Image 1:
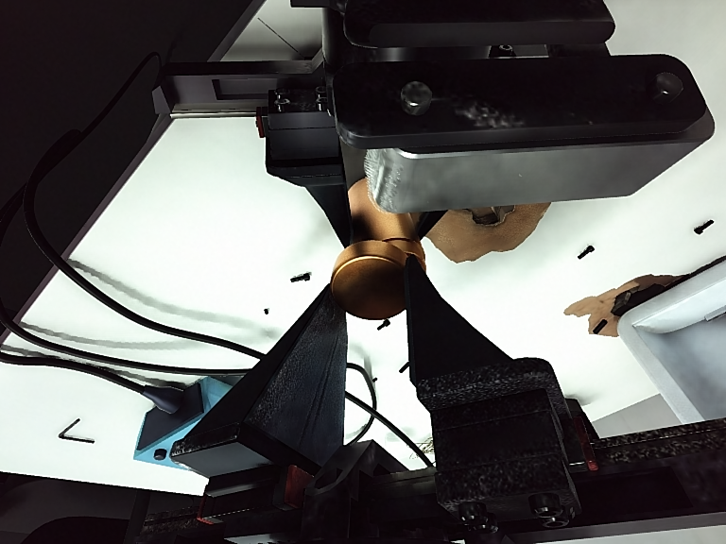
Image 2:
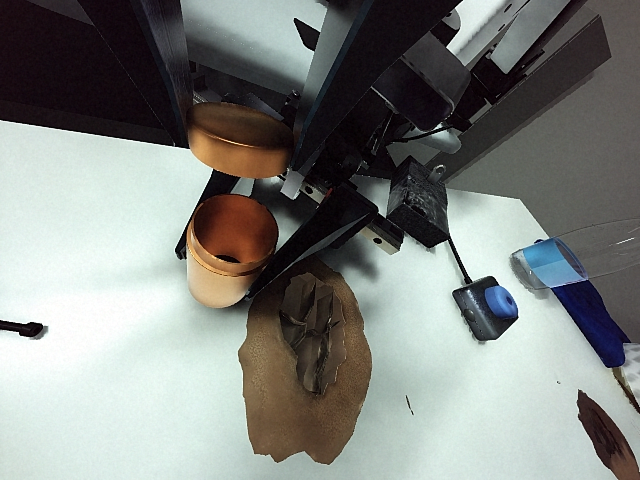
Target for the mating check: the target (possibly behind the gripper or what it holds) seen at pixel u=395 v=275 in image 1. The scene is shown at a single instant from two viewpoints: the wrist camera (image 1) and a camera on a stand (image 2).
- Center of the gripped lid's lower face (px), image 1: (373, 274)
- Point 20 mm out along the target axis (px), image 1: (404, 307)
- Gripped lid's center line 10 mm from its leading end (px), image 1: (372, 290)
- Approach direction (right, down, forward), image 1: [-0.15, -0.70, 0.70]
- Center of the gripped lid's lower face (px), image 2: (243, 152)
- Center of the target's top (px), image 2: (239, 226)
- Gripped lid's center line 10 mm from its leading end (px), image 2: (245, 123)
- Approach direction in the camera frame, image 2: [-0.46, 0.46, 0.76]
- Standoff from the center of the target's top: 15.1 mm
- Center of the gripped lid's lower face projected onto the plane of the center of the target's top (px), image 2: (236, 180)
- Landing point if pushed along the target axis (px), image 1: (367, 250)
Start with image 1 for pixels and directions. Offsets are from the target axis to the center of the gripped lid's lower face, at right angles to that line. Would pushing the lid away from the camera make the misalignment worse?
No
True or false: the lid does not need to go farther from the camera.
False
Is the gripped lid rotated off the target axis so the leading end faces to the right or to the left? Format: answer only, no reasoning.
Right
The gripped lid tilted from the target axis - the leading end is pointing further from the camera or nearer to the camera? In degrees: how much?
Further, 11°
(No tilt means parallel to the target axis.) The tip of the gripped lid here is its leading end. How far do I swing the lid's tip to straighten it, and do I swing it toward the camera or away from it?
11°, toward the camera
